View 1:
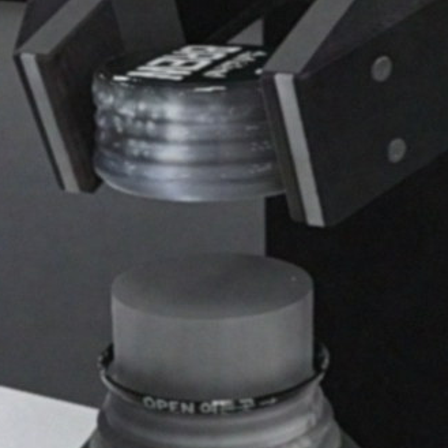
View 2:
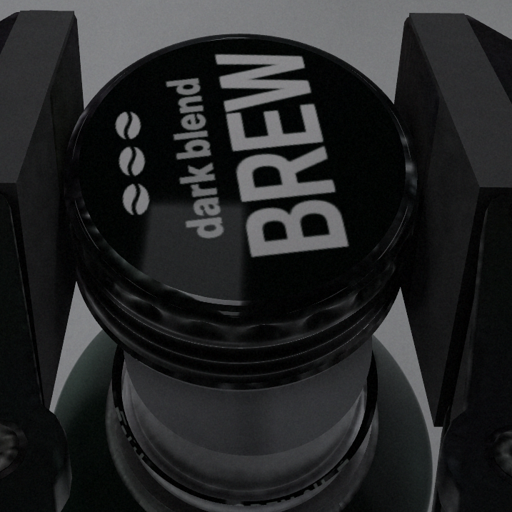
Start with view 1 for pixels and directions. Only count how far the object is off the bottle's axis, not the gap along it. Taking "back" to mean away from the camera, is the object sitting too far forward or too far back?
too far forward

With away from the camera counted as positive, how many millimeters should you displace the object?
2 mm

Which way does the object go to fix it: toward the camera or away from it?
Away from the camera, 2 mm.
